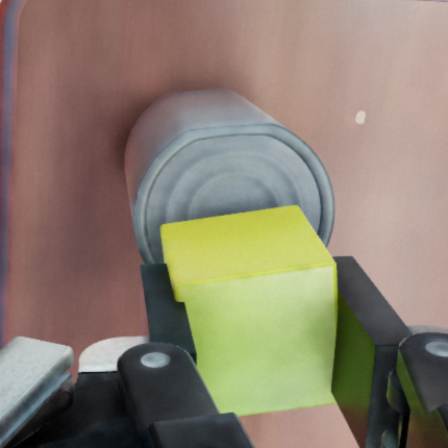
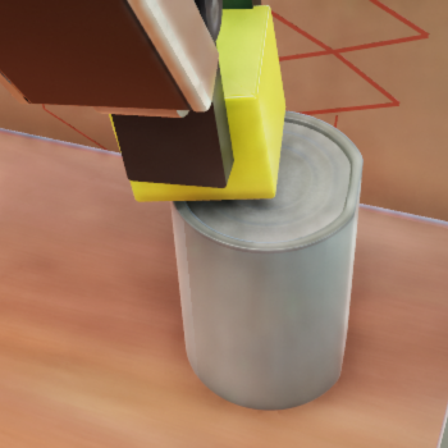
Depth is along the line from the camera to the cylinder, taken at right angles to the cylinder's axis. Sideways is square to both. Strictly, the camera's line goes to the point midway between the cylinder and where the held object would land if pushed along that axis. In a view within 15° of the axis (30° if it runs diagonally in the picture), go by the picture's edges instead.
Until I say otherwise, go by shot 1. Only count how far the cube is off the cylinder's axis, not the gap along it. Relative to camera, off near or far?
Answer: Far
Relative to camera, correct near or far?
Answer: Near
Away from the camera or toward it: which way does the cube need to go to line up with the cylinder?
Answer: toward
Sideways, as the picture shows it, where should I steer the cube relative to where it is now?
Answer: Further right
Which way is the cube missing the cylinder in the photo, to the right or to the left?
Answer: It's missing it to the left.
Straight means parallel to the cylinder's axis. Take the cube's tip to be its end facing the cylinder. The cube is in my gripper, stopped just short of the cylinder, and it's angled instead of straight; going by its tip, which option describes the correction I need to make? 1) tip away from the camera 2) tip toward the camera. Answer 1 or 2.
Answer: 1
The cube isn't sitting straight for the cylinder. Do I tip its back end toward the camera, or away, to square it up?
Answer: Toward
